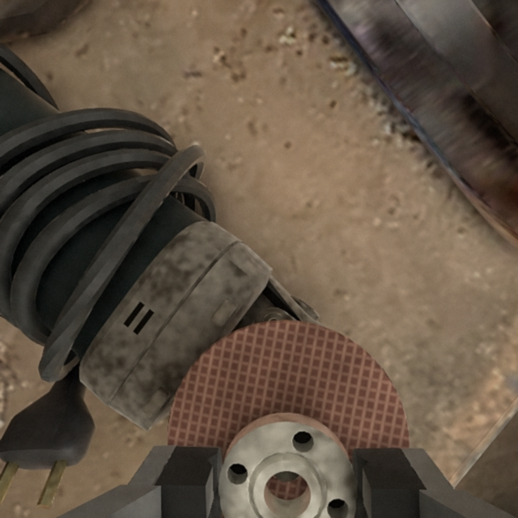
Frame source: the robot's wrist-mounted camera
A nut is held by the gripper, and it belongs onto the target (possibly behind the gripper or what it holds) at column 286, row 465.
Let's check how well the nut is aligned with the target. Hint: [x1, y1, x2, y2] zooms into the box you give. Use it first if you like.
[190, 318, 390, 518]
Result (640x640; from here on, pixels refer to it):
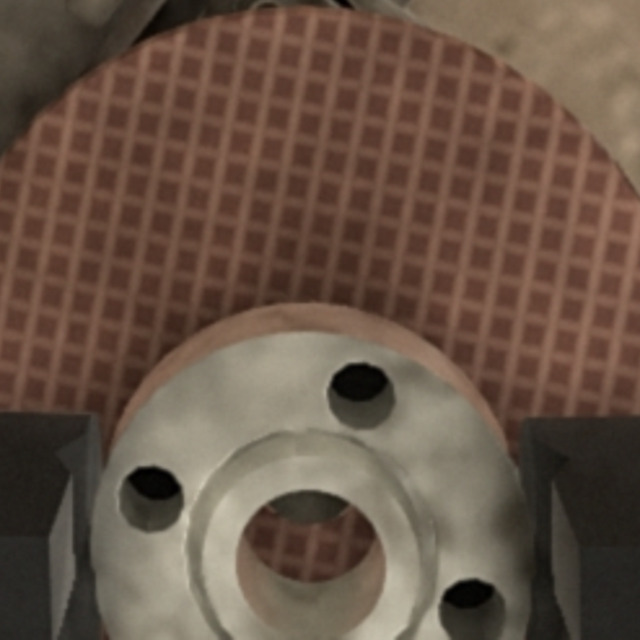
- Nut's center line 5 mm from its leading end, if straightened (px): (310, 555)
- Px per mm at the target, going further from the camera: 13.9
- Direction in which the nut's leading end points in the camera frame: [0.06, 0.01, 1.00]

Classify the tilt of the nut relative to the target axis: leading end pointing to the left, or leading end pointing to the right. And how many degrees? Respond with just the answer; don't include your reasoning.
0 degrees
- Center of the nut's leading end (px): (309, 512)
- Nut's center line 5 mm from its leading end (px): (310, 555)
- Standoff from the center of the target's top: 0.0014 m
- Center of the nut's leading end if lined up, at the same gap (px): (307, 481)
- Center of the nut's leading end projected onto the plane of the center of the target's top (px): (309, 501)

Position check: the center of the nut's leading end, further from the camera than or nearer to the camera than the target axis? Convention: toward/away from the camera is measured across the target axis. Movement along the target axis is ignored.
Further

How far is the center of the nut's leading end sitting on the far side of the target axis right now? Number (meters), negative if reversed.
0.0022
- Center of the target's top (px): (307, 471)
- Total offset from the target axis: 0.0022 m
